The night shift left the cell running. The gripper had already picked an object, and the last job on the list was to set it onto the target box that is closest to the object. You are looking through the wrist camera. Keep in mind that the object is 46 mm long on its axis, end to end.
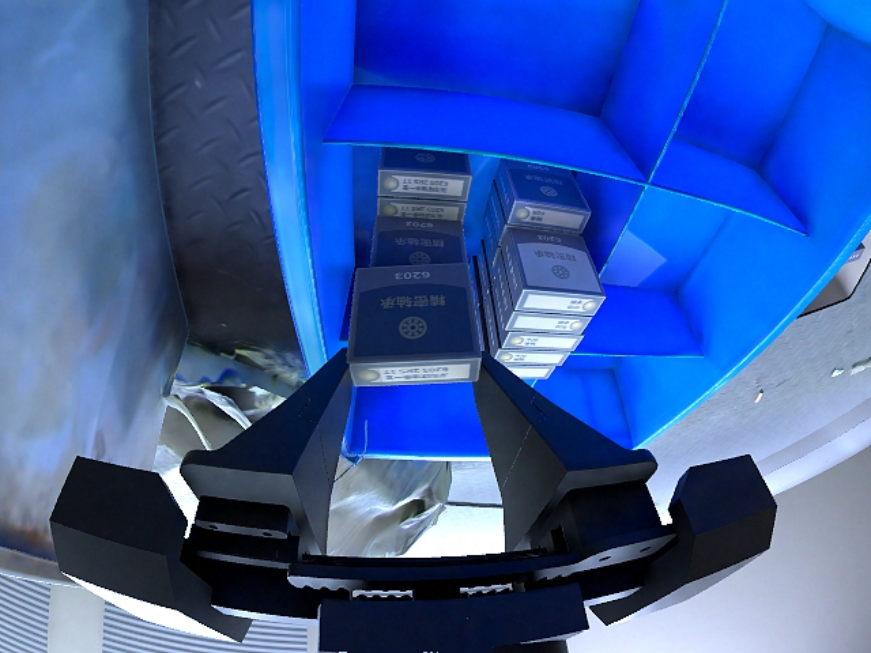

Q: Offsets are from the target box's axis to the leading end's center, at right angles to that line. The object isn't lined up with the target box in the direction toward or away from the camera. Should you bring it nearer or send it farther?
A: Farther
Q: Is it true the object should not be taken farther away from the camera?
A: No
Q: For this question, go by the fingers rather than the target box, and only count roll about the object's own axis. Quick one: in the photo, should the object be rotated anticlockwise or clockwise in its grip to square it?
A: It should be rotated clockwise in its grip.
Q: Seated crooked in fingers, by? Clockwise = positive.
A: -7°
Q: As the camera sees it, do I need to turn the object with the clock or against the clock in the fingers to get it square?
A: with
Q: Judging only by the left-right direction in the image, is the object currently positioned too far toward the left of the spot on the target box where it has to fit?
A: Yes
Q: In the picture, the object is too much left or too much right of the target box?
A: Too much left
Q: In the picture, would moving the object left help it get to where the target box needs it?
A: No
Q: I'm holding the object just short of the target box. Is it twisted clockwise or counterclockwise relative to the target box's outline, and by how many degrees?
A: Counterclockwise, 8 degrees.
